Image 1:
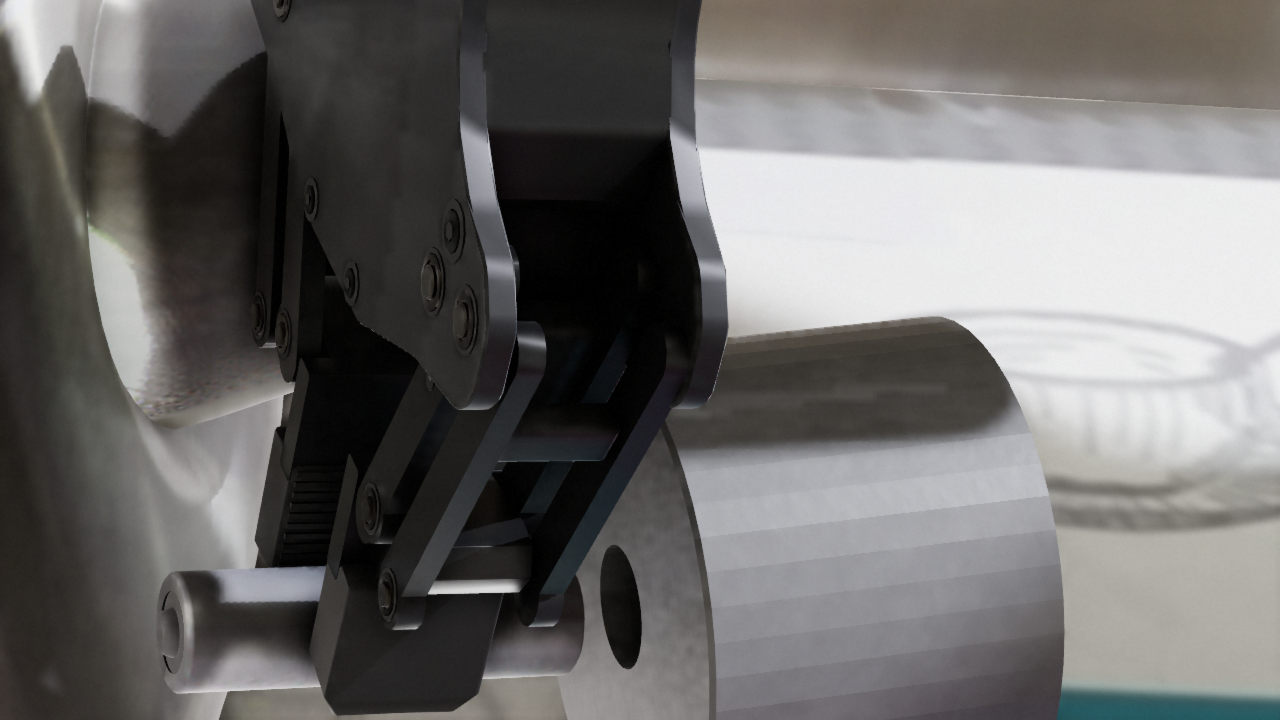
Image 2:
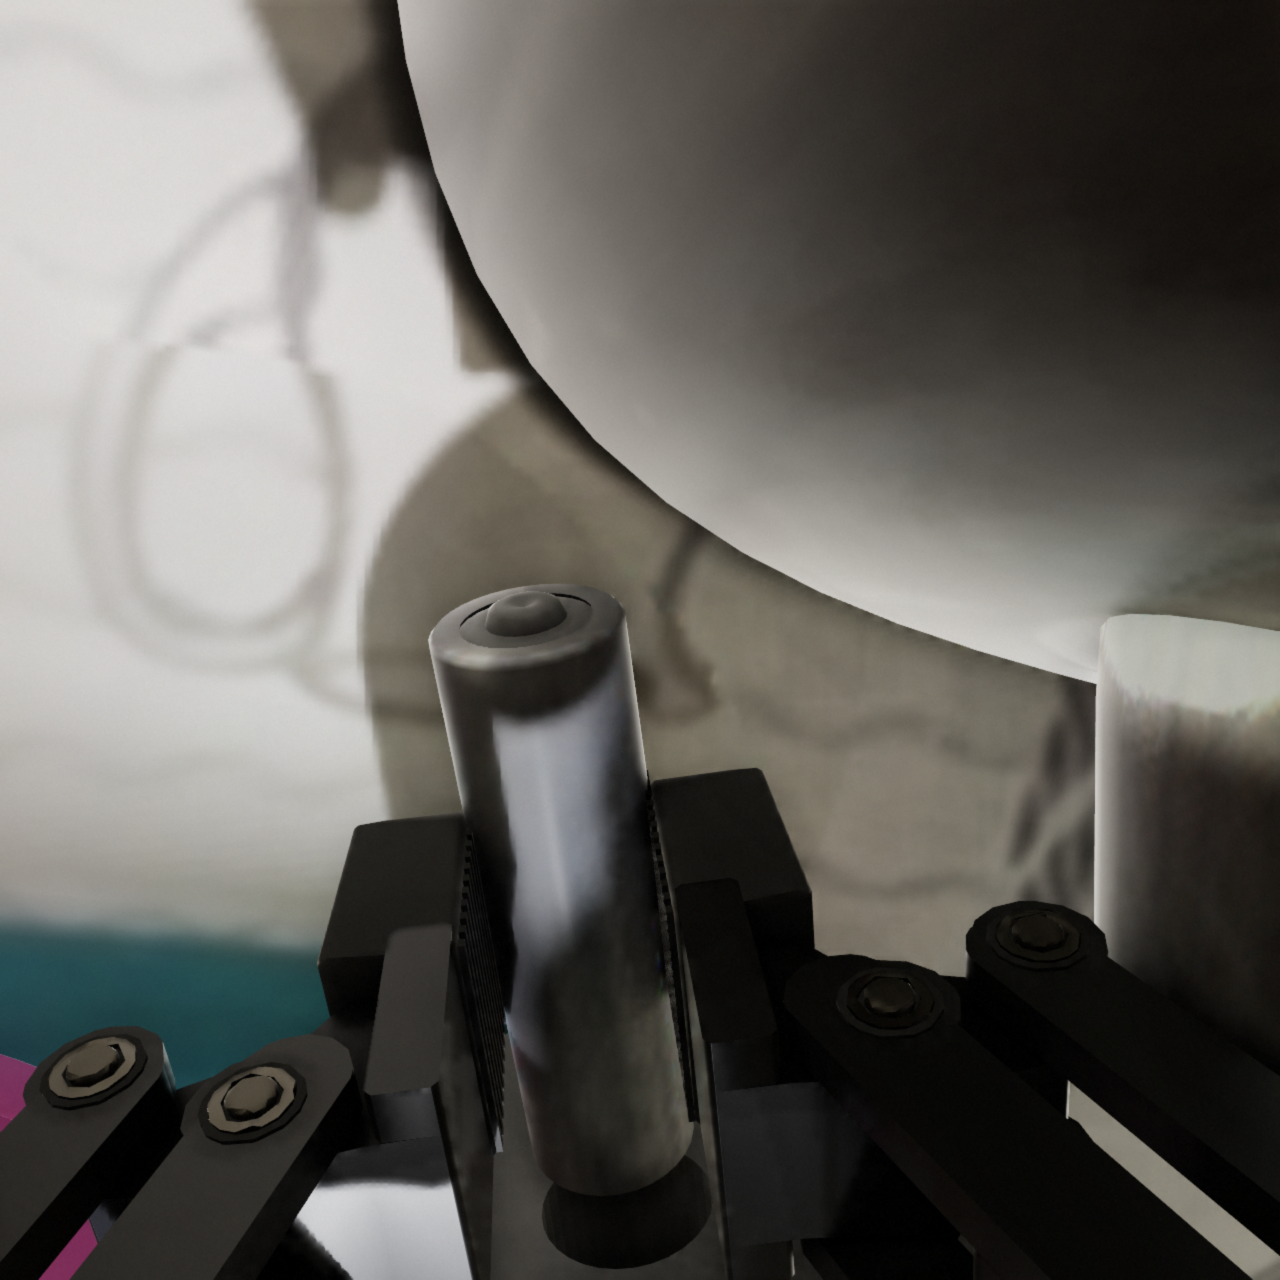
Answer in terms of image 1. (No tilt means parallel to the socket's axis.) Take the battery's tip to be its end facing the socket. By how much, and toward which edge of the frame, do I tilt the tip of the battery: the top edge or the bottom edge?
4° toward the top edge

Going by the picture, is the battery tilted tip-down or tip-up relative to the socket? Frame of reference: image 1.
tip-down

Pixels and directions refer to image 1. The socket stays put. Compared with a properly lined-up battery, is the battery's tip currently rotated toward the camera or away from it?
The tip is rotated 5° away from the camera.

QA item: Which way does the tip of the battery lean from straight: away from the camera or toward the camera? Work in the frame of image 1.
The tip leans 5° away from the camera.
